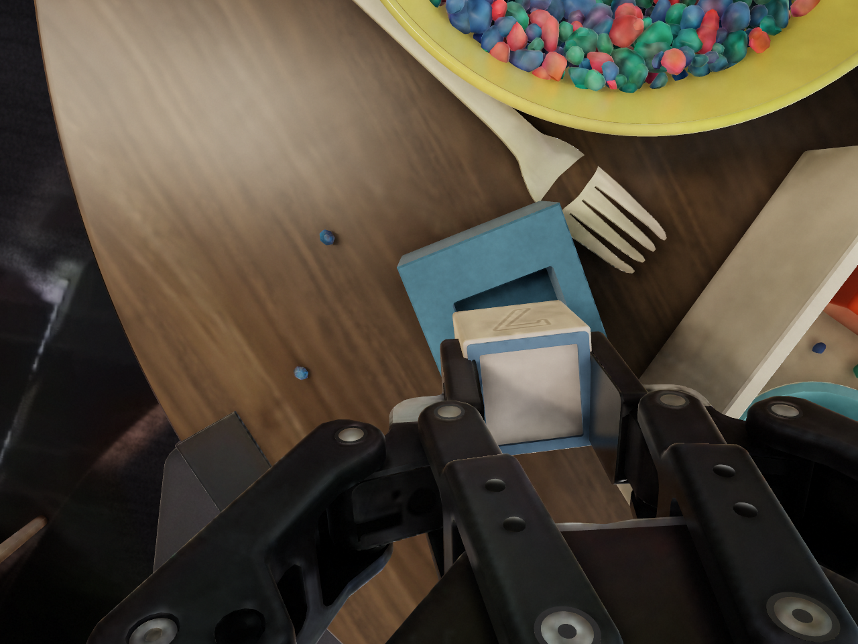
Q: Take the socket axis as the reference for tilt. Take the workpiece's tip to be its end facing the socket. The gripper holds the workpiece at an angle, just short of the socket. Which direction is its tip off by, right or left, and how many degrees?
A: Left, 3 degrees

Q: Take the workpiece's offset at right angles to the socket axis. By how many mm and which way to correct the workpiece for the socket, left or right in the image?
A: 6.0 mm right

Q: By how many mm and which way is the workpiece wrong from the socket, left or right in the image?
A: 6.0 mm left

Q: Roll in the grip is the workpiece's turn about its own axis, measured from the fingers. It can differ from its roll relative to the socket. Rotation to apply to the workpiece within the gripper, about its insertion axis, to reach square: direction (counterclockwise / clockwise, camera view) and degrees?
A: clockwise, 4°

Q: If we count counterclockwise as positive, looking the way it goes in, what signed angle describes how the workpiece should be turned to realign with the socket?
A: 15°

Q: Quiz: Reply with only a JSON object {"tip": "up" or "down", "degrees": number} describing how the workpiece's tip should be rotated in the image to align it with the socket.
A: {"tip": "down", "degrees": 3}

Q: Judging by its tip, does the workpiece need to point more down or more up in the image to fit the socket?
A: down

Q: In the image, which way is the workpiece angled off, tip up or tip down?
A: Tip up

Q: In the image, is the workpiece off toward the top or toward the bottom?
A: Bottom
